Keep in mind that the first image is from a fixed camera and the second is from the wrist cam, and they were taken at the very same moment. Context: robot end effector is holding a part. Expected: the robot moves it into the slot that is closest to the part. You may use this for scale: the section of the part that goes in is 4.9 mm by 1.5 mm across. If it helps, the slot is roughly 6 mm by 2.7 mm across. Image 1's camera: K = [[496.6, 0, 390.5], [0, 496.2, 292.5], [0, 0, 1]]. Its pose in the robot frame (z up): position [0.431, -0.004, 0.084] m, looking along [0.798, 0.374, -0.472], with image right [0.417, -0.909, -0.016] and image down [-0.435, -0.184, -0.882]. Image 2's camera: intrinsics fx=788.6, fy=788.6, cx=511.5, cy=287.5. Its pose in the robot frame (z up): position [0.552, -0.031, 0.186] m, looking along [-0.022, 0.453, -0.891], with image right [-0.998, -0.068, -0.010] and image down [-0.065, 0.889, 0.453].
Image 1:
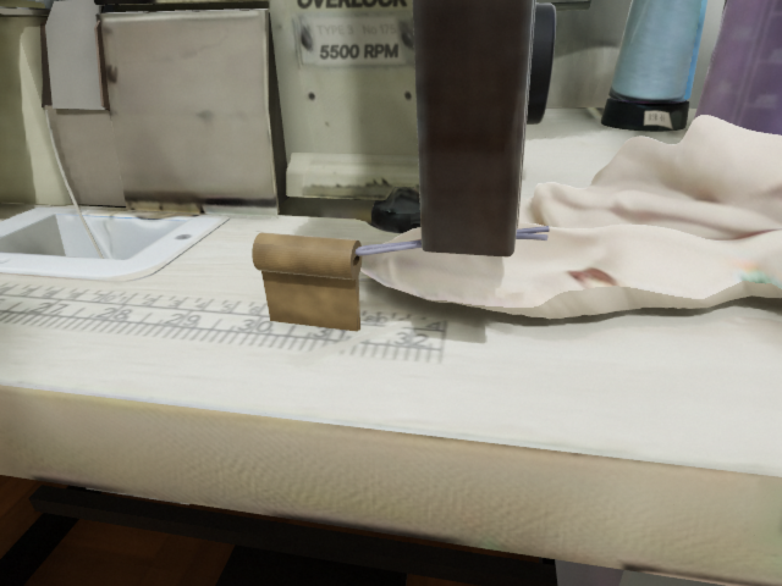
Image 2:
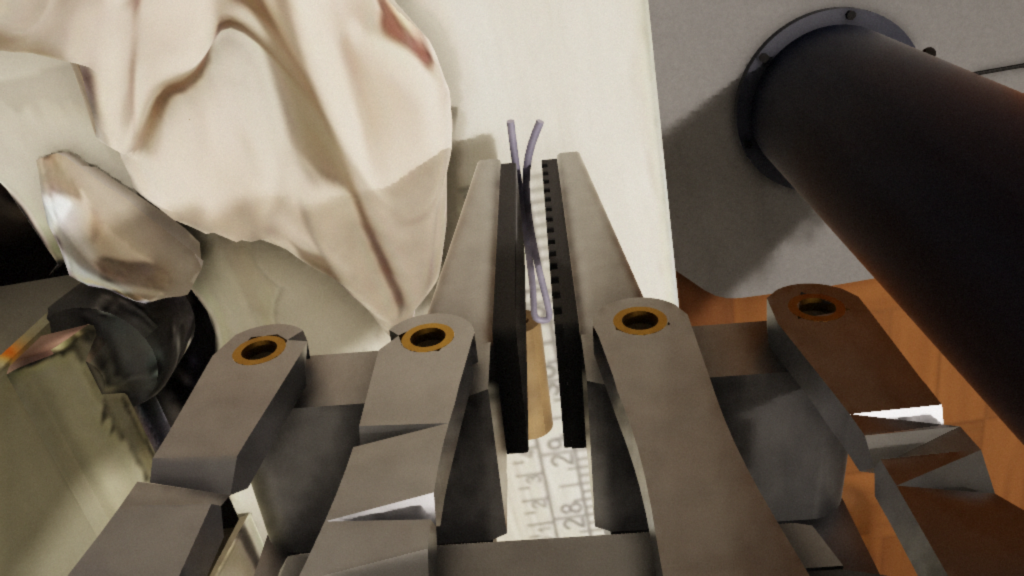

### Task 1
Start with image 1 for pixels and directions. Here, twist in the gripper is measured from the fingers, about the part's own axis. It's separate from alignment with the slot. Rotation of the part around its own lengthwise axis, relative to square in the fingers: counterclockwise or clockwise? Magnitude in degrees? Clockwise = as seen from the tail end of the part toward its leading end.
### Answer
counterclockwise, 1°
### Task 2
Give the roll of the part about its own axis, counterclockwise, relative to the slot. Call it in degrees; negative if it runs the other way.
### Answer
0
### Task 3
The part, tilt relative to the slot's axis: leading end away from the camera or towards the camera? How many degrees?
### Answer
away, 4°
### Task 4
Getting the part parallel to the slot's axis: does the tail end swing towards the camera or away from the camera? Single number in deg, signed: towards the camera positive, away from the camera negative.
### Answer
-4
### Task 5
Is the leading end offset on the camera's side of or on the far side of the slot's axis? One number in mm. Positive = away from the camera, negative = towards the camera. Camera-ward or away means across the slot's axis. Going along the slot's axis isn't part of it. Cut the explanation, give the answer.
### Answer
-8.4
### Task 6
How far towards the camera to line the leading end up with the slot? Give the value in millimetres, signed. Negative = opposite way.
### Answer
-8.4
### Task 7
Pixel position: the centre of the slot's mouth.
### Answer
(356, 260)
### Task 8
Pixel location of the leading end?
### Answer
(355, 251)
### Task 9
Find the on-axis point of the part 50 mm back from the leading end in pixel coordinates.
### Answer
(546, 230)
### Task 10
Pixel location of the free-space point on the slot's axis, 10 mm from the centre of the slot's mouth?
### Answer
(389, 262)
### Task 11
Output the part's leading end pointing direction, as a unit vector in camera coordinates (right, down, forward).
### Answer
[-0.95, 0.08, 0.30]
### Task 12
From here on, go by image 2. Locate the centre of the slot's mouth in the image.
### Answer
(515, 321)
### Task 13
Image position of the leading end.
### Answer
(543, 323)
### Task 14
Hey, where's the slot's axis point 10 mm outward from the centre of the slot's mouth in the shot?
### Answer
(510, 283)
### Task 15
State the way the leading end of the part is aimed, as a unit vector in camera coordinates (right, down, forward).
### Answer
[0.13, 0.78, 0.61]
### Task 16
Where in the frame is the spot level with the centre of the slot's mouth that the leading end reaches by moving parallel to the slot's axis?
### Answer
(544, 330)
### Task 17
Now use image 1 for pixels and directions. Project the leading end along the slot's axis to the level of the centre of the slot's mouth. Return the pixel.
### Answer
(348, 250)
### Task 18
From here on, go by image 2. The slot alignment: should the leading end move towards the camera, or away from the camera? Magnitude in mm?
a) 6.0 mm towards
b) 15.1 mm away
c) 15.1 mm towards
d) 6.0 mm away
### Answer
d
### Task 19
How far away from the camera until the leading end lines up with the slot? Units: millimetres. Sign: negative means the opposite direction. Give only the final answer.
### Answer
+6.0
